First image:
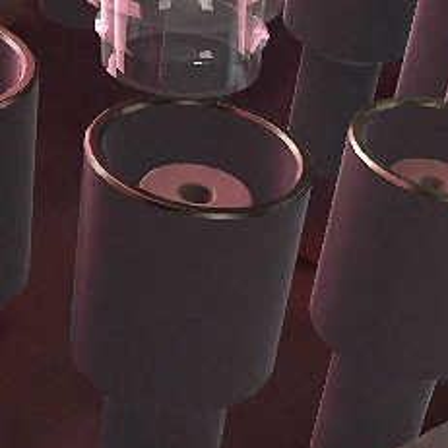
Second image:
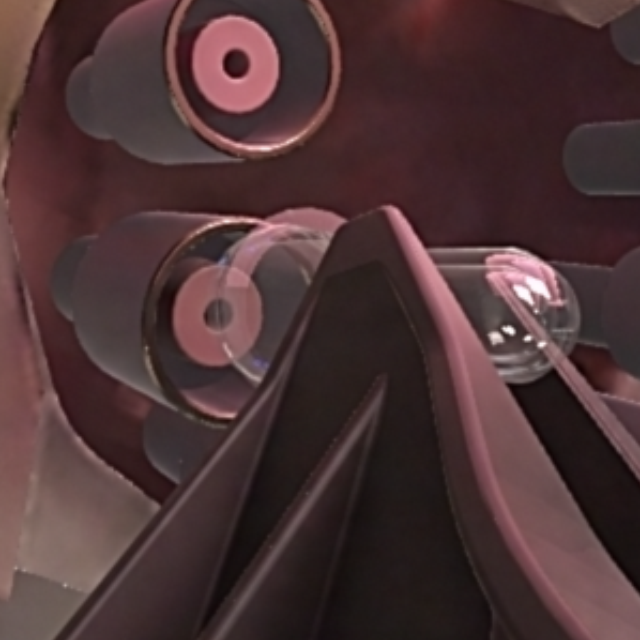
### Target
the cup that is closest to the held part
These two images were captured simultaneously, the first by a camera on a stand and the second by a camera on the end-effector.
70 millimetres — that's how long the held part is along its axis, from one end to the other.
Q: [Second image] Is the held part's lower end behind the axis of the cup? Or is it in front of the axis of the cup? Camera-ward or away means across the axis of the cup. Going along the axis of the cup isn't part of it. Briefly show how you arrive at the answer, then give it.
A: The second image: leading end at [271, 304], cup at [238, 321]
The first image: leading end at [182, 62], cup at [203, 150]
Let g be the gap along the axis, d the offset away from the second image's camera, and s the offset downward in the second image
s ≈ -4.4 mm
In the second image it looks 4.7 mm out along the axis: 0.46 g + 0.89 d + 0.02 s = 4.7
In the first image it looks 13.7 mm out along the axis: 0.86 g + 0.47 d - 0.22 s = 13.7
Solving: g = 16.5 mm, d = -3.2 mm
Answer: In front
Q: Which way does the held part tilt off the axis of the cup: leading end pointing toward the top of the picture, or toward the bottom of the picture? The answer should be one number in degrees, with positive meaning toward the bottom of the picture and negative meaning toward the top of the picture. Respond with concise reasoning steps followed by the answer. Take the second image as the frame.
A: Leading end at [271, 304]
50 mm back along its center line: [453, 312]
If it were straight, that would be at [455, 348]
The difference has a component of 34.7 px toward the top of the picture
At about 7.93 px/mm, that's 34.7 / 7.93 = 4.4 mm
Its back end leans asin(4.4 / 50) = 5° that way, so its leading end points toward the bottom of the picture
Answer: +5
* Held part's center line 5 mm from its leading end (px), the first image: [183, 33]
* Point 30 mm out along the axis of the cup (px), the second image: [320, 345]
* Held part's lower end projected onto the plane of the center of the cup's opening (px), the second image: [230, 294]
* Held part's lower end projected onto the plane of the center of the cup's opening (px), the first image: [171, 147]
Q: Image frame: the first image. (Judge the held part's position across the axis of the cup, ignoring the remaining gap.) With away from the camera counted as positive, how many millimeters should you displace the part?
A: 0.9 mm
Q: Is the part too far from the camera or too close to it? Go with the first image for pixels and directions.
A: Too close to the camera, by 0.9 mm.
